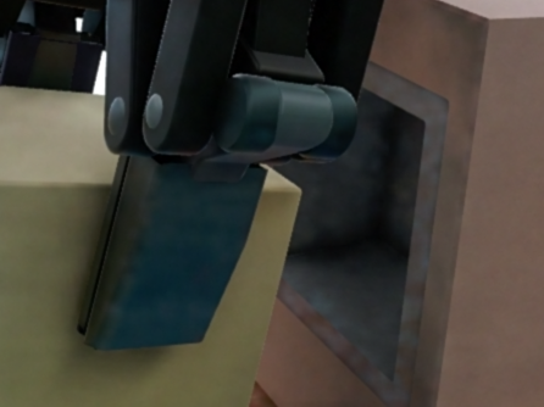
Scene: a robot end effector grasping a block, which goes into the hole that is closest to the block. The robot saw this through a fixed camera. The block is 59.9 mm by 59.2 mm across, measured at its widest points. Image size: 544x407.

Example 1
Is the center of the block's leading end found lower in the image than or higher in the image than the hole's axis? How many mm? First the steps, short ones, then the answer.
Leading end at (201, 270), hole at (334, 201)
Gap along the axis ≈ 31.5 mm
Pushed straight in, it lands at (329, 243)
Its miss has a component of 40.1 px down in the image
Scale that way ≈ 4.29 px/mm
Offset = 40.1 / 4.29 = 9.3 mm
=> Lower, 9.3 mm

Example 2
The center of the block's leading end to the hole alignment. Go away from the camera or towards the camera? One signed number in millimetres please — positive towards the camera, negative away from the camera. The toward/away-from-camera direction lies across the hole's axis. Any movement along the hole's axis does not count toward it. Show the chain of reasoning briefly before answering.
Leading end at (201, 270), hole at (334, 201)
Gap along the axis ≈ 31.5 mm
Pushed straight in, it lands at (329, 243)
Its miss has a component of 12.3 px away from the camera
Scale that way ≈ 2.12 px/mm
Offset = 12.3 / 2.12 = 5.8 mm
=> 5.8

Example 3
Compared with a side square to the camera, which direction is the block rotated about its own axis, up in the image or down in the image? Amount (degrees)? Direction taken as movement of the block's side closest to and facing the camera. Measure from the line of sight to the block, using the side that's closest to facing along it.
Down, 25 degrees

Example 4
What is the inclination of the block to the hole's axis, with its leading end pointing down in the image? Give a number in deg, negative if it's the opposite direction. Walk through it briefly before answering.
Leading end at (201, 270)
30 mm back along its center line: (58, 276)
If it were straight, that would be at (54, 301)
The difference has a component of 24.0 px up in the image
At about 5.23 px/mm, that's 24.0 / 5.23 = 4.6 mm
Its rear end leans asin(4.6 / 30) = 9° that way, so its leading end points down in the image
=> 9

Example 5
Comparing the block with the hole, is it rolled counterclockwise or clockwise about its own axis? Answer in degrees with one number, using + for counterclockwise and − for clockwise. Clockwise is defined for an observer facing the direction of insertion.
1

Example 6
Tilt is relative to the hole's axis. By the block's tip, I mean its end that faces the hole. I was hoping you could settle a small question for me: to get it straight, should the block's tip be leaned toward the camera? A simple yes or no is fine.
Yes
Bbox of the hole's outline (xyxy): [265, 43, 425, 384]
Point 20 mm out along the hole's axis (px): (255, 215)
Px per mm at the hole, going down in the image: 4.3
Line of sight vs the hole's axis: 60 degrees
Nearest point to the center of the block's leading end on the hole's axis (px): (205, 224)
